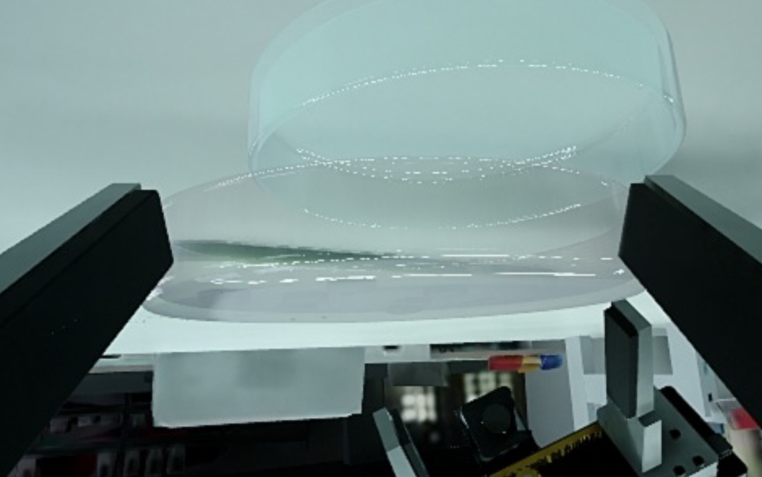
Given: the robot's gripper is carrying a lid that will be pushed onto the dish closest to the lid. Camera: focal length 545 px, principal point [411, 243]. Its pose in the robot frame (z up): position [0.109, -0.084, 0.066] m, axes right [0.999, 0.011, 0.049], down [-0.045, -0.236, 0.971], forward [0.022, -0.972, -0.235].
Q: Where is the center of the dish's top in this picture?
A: [461, 176]

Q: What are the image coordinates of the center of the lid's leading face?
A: [396, 235]

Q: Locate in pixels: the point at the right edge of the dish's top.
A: [669, 163]

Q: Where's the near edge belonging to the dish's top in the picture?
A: [473, 62]

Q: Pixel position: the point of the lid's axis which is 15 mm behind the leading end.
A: [398, 299]

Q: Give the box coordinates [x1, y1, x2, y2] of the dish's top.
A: [248, 61, 685, 230]

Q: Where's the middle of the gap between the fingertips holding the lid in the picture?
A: [396, 222]

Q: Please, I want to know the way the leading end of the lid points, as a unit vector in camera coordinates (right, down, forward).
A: [-0.04, -0.98, 0.19]

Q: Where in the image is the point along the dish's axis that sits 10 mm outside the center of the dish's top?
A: [464, 216]

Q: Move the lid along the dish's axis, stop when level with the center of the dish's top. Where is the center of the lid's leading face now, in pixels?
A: [393, 178]

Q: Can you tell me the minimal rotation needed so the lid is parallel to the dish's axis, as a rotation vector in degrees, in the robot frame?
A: [-2, 0, 0]

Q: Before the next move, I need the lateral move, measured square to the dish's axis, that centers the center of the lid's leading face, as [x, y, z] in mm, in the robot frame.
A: [16.1, -0.6, 0.0]

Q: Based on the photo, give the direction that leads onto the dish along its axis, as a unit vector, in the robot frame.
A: [0.00, 0.00, -1.00]

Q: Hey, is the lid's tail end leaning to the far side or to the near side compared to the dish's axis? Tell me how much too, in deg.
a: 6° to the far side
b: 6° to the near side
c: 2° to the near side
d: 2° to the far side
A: d

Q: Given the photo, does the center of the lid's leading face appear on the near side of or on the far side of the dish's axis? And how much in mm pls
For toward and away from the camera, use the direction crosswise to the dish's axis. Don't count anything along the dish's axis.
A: Near side, 1.6 mm
